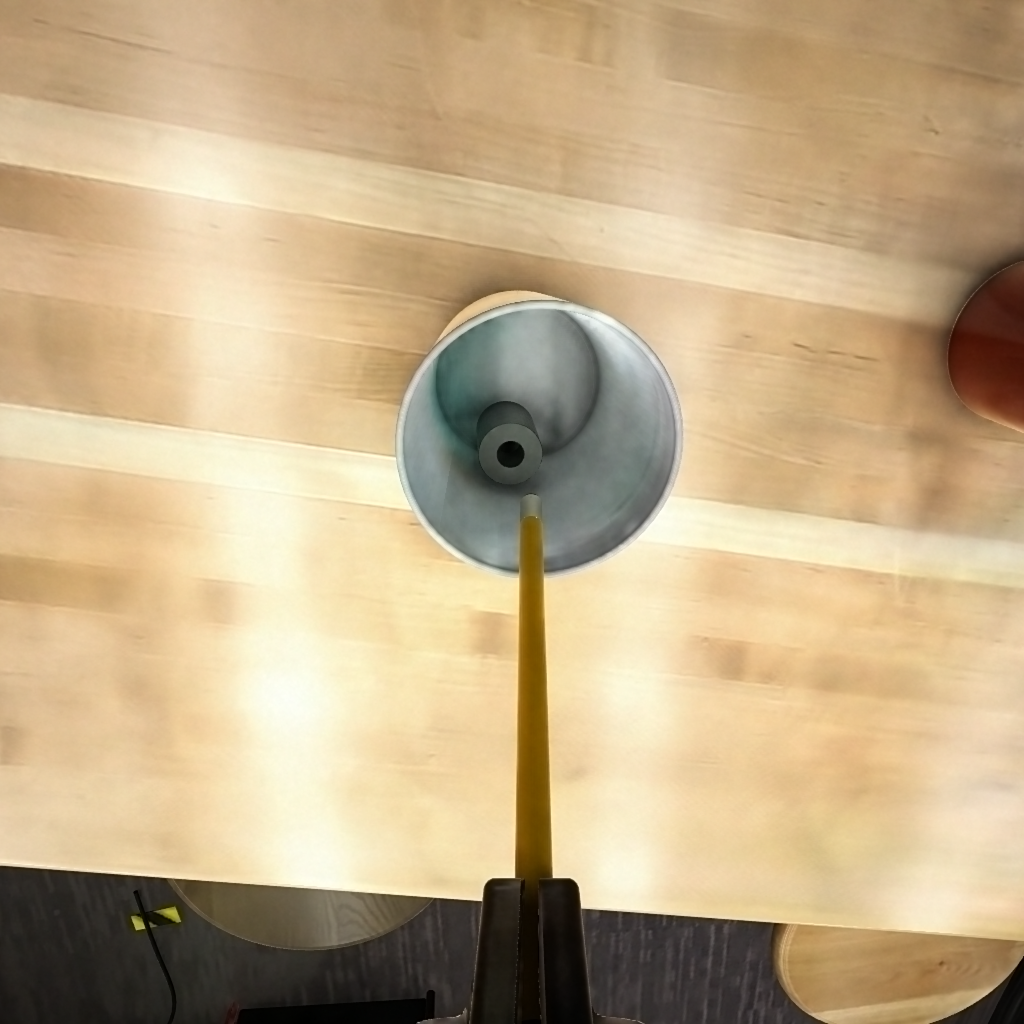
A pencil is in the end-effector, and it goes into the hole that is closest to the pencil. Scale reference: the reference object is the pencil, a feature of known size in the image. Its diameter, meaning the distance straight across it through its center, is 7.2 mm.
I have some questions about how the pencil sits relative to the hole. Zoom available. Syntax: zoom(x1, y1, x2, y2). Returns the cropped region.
zoom(410, 350, 630, 570)
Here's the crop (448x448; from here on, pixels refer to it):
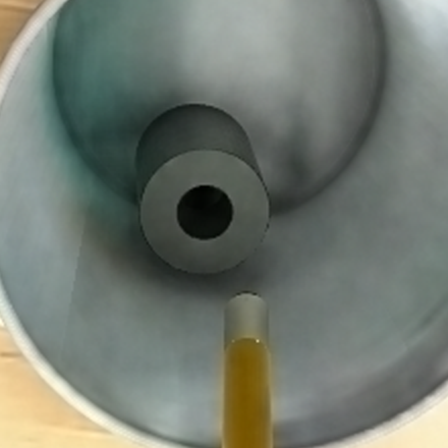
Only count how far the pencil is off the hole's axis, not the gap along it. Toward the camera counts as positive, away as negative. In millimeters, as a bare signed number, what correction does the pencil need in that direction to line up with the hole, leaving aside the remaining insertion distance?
-8.0
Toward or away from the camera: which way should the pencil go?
Away from the camera
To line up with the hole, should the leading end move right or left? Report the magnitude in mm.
Left, 3.7 mm
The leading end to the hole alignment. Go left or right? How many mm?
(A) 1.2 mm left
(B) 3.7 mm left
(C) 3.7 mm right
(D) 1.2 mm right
B
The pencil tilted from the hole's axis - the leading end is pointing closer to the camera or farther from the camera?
Closer
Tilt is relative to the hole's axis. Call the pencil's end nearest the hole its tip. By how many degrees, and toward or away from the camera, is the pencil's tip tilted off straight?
11 degrees, toward the camera.
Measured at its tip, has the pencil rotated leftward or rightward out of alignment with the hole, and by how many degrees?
Rightward, 7°
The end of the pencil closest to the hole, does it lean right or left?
It leans right.
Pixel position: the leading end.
[246, 305]
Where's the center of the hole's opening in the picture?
[204, 212]
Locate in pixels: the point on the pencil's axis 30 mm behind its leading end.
[247, 414]
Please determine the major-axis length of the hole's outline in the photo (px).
57 px
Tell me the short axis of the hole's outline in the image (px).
54 px
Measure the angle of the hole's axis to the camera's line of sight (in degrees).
17°
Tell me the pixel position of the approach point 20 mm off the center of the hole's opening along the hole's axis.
[210, 241]
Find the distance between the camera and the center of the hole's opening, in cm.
33.6 cm
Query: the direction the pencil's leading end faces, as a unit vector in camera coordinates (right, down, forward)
[0.02, -0.54, 0.84]
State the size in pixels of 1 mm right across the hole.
4.7
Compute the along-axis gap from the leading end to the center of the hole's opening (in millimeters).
81.8 mm
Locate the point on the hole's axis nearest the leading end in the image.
[234, 355]
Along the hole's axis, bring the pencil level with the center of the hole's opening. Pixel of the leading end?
[213, 173]
